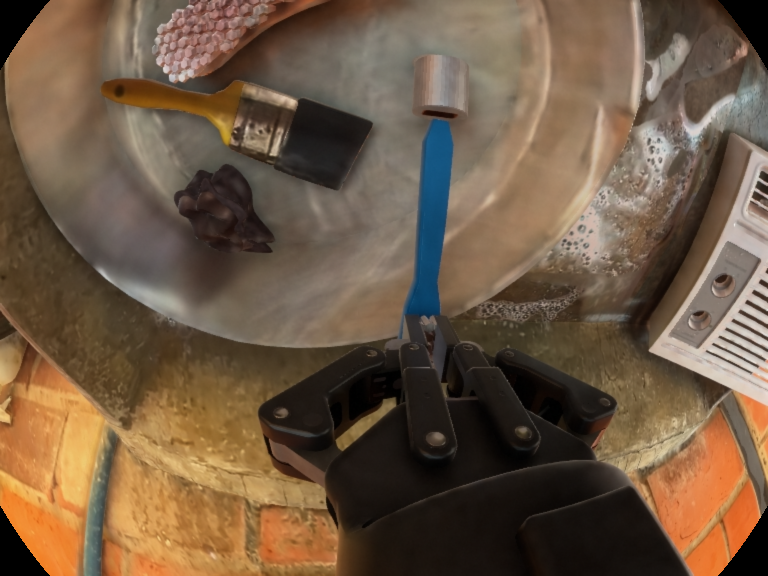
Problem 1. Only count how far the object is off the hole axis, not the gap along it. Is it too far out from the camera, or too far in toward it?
Too far in toward the camera, 3.4 mm.
